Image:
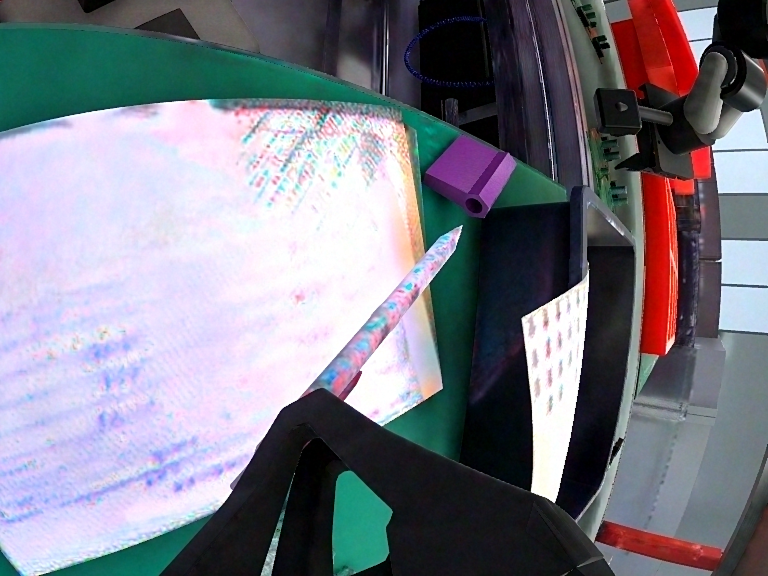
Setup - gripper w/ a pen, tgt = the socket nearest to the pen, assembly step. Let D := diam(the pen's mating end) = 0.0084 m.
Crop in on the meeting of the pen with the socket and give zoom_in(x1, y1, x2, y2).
zoom_in(410, 160, 540, 290)
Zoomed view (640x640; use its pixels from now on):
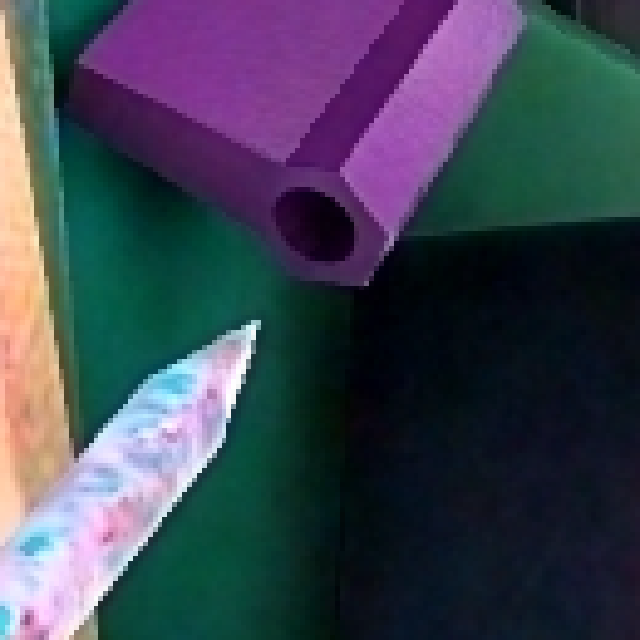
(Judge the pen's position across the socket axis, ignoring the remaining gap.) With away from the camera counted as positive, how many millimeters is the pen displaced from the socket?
-6.9 mm
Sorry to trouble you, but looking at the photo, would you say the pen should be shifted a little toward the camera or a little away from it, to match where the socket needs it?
away
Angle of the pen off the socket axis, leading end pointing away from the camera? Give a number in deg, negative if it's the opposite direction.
10
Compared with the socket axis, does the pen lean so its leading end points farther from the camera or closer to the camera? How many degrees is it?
farther, 10°
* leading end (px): (255, 323)
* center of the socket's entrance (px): (314, 225)
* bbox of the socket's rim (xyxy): [273, 187, 356, 263]
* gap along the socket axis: 21.8 mm
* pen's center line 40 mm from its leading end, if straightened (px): (37, 633)
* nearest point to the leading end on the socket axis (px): (222, 357)
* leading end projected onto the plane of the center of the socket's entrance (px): (347, 190)
